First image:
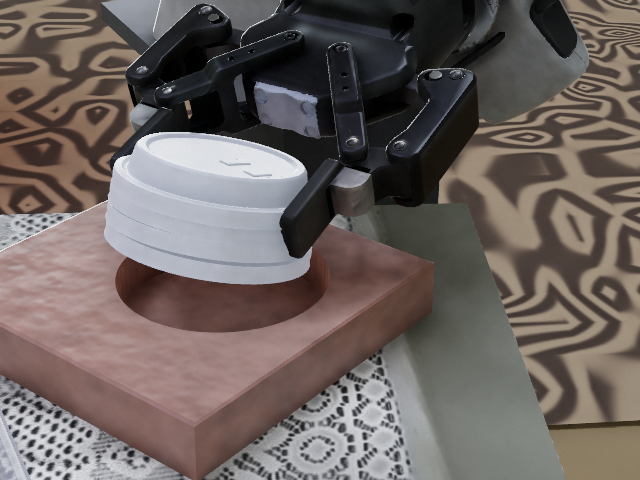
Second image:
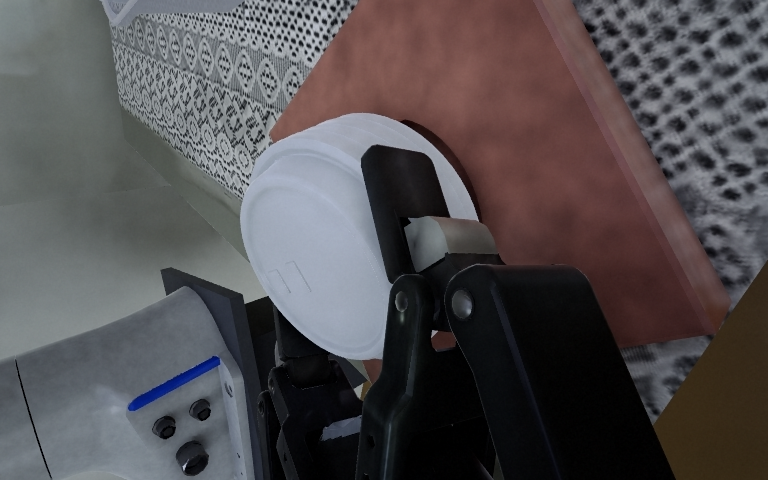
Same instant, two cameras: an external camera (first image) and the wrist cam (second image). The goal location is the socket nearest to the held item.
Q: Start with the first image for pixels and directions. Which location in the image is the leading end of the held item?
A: (207, 248)
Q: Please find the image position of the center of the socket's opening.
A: (223, 275)
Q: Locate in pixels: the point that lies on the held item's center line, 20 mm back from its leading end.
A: (215, 200)
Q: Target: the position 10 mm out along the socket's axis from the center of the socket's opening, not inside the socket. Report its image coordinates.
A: (222, 253)
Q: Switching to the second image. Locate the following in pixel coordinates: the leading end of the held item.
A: (381, 223)
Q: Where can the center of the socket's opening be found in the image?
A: (392, 227)
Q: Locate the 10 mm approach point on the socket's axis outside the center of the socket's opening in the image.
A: (374, 232)
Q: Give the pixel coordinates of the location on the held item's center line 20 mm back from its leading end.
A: (347, 248)
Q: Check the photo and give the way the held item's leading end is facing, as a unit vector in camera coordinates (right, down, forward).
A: [0.58, -0.46, 0.67]
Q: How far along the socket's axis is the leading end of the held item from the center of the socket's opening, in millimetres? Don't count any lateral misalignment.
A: 10.5 mm
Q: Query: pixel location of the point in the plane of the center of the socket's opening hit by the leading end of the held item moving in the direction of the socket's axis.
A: (401, 217)
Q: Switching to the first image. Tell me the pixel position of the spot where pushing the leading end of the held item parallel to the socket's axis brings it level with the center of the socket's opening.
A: (208, 271)
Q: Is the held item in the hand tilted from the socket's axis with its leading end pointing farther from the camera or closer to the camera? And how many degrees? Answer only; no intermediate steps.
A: 12 degrees closer
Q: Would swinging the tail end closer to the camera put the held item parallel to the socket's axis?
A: Yes
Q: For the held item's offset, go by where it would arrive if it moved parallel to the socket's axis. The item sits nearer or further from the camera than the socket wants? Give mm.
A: Further, 3.5 mm.
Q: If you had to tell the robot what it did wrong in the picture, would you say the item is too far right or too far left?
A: I'd say it's too far left.
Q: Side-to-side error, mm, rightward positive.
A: -5.8 mm
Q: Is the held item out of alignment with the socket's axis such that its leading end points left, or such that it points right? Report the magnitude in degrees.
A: 11 degrees left
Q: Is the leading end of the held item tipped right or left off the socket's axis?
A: Left
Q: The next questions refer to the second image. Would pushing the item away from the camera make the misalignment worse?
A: No
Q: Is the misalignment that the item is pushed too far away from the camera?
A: No
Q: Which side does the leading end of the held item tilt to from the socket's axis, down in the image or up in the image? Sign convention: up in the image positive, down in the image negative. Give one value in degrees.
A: 16
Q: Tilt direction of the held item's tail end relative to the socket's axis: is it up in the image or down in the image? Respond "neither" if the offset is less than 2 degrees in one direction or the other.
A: Down
